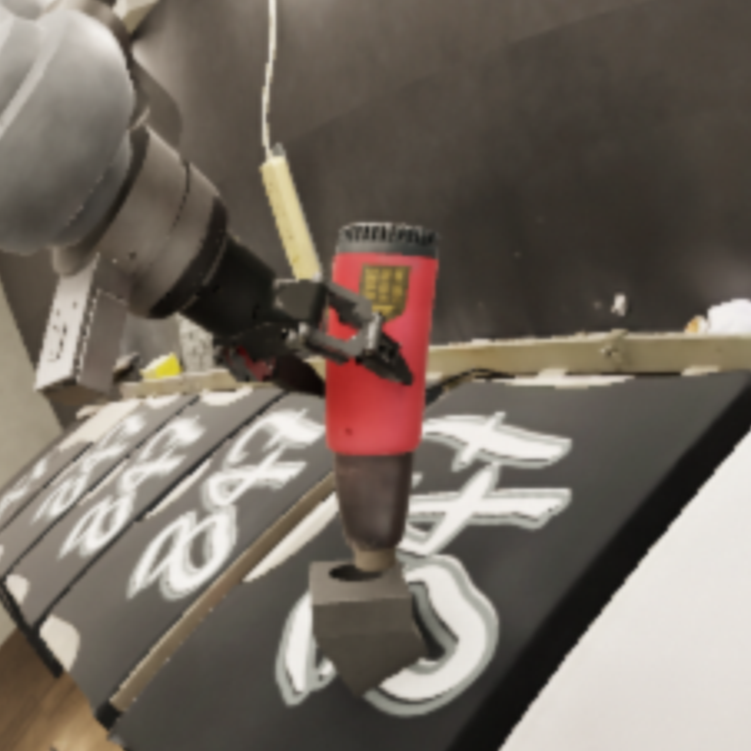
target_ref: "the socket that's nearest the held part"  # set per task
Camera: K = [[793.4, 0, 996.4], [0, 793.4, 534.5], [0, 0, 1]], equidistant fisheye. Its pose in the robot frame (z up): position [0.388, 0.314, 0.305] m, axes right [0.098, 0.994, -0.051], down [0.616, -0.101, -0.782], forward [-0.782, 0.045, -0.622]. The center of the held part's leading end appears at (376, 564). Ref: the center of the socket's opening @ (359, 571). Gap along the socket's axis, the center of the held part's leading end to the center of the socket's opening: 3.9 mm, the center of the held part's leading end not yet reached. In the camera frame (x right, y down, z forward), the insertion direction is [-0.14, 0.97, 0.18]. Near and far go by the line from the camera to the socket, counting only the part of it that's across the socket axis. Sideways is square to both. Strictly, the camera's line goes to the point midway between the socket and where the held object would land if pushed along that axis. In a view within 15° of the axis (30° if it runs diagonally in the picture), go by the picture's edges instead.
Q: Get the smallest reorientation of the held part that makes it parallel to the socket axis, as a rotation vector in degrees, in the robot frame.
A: [0, -1, 0]

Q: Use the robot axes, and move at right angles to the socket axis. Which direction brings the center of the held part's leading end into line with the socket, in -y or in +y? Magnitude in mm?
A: Hard to tell from this view: probably between 15 mm -y and 1 mm -y. I'd look again from closer, or from another side.

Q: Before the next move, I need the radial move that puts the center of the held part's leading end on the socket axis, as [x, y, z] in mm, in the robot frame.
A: [8.5, -8.1, 6.5]

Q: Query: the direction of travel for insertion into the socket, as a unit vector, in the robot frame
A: [0.44, -0.23, -0.87]

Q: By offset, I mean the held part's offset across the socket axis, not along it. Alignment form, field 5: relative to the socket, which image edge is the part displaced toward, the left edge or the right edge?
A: Right edge

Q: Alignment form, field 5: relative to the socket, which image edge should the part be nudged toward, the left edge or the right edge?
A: Left edge
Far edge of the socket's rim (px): (358, 562)
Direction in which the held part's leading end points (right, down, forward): [-0.15, 0.97, 0.20]
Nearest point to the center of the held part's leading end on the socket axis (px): (358, 566)
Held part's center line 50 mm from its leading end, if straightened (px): (374, 493)
